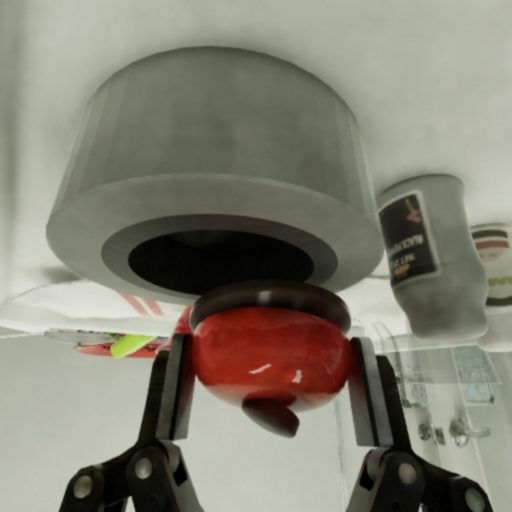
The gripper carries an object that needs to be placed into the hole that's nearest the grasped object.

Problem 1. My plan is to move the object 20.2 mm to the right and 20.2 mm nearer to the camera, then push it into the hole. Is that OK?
Not yet. That move goes the wrong way. Tilt the object's back end 13.3° further from the camera, pivoting on its leading end. Shift the object 20.2 mm to the left and 20.2 mm nearer to the camera. Then guide it straight in.
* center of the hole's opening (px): (223, 272)
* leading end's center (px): (269, 320)
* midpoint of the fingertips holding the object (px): (270, 325)
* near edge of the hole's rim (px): (215, 229)
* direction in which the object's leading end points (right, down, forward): [0.02, -0.80, 0.60]
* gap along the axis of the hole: 15.8 mm
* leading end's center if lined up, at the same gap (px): (222, 310)
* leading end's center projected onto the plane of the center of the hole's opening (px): (268, 288)
